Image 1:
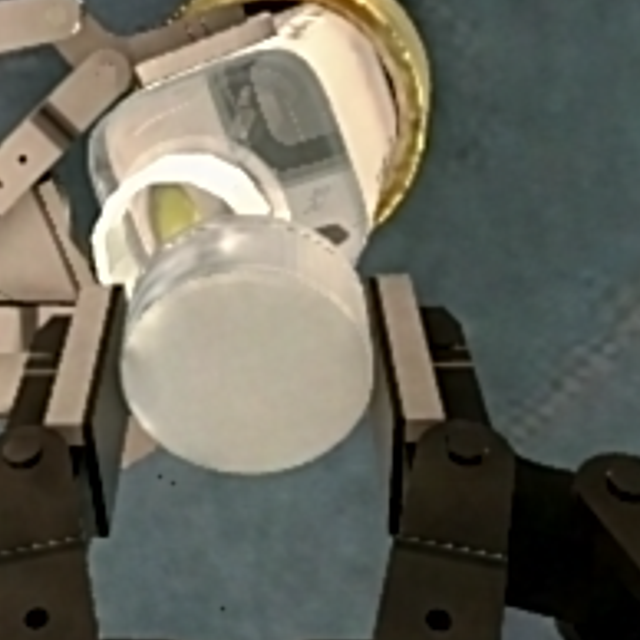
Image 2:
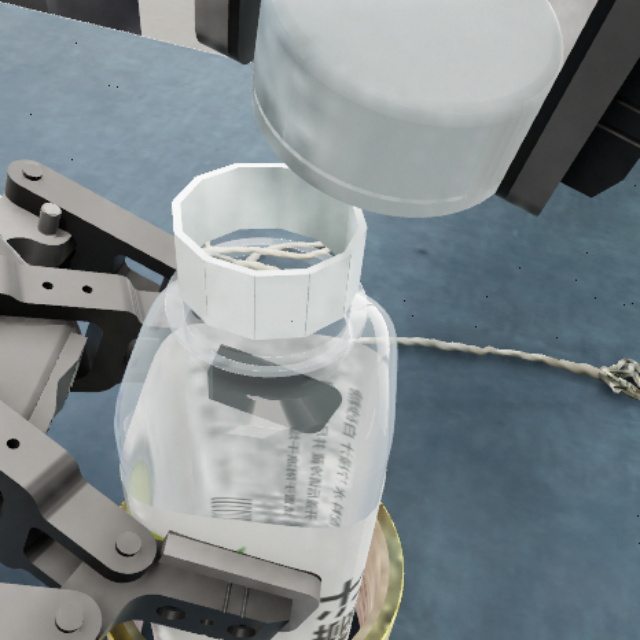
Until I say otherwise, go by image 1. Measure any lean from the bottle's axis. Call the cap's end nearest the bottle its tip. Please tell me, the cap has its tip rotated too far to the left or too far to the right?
Too far to the left.

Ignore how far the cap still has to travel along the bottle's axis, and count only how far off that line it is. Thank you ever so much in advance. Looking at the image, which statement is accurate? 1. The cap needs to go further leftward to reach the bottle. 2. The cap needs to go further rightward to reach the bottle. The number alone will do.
1

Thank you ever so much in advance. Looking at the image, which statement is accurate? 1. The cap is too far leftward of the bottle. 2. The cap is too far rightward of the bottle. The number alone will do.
2

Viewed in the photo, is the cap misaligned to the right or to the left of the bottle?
Right

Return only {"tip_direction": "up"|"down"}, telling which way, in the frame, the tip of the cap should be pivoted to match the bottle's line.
{"tip_direction": "down"}

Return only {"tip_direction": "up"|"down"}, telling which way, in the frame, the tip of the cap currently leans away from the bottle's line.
{"tip_direction": "up"}

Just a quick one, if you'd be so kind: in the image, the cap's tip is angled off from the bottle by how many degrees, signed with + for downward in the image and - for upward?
-10°
